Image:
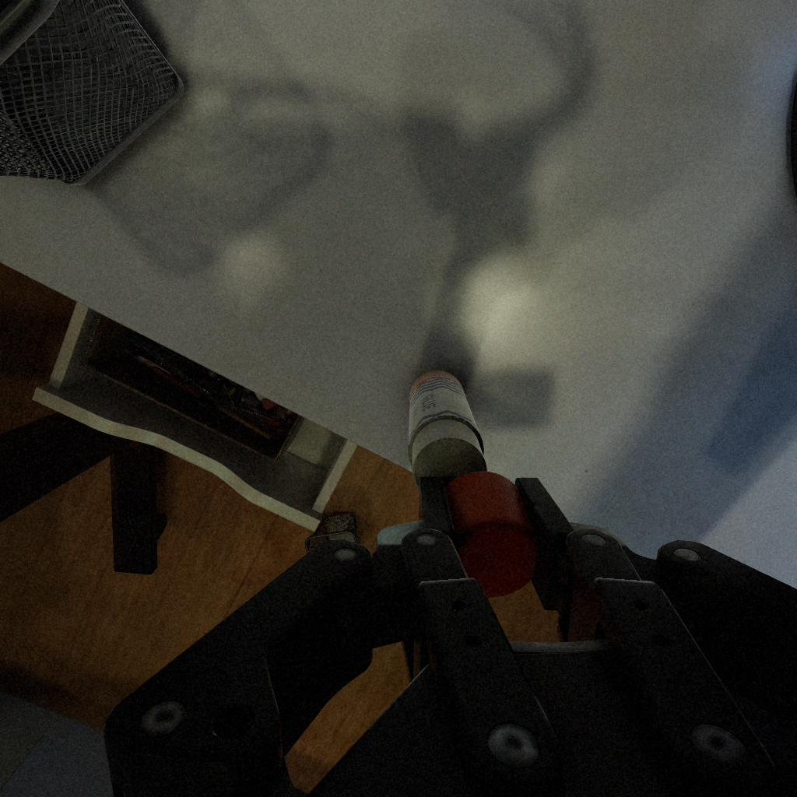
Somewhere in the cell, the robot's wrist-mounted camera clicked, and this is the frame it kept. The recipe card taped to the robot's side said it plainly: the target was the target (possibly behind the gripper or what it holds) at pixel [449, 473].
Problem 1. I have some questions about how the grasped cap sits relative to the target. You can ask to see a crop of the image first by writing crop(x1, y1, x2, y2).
crop(380, 410, 630, 660)
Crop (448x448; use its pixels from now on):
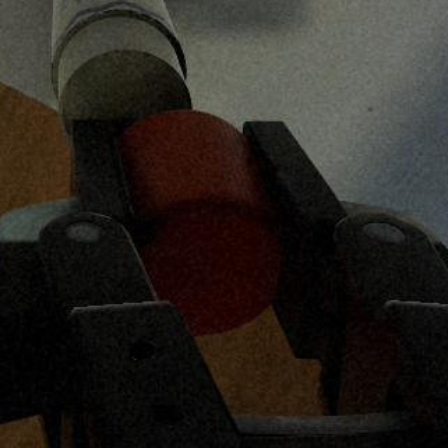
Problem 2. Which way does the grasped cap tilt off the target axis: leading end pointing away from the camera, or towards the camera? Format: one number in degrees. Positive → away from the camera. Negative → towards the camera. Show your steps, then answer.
Leading end at [177, 175]
20 mm back along its center line: [198, 253]
If it were straight, that would be at [192, 234]
The difference has a component of 20.5 px away from the camera
At about 5.84 px/mm, that's 20.5 / 5.84 = 3.5 mm
Its rear end leans asin(3.5 / 20) = 10° that way, so its leading end points towards the camera
=> -10
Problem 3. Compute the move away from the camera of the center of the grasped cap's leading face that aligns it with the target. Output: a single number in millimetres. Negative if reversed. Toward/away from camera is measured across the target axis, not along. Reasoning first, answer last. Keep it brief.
Leading end at [177, 175], target at [125, 112]
Gap along the axis ≈ 4.6 mm
Pushed straight on, it lands at [174, 163]
Its miss has a component of 59.8 px away from the camera
Scale that way ≈ 5.23 px/mm
Offset = 59.8 / 5.23 = 11.4 mm
=> -11.4
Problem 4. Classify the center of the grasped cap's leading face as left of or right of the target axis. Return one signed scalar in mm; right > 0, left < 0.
6.6
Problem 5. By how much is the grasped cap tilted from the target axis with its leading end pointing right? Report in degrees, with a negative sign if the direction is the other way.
-1
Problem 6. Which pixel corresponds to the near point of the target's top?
[111, 50]
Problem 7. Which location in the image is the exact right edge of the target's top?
[191, 99]
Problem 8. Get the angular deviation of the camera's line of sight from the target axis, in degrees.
23
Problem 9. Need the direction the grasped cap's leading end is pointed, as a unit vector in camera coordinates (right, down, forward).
[-0.02, -0.41, 0.91]
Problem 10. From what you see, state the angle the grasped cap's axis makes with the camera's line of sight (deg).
37
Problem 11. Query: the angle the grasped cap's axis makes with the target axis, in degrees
10
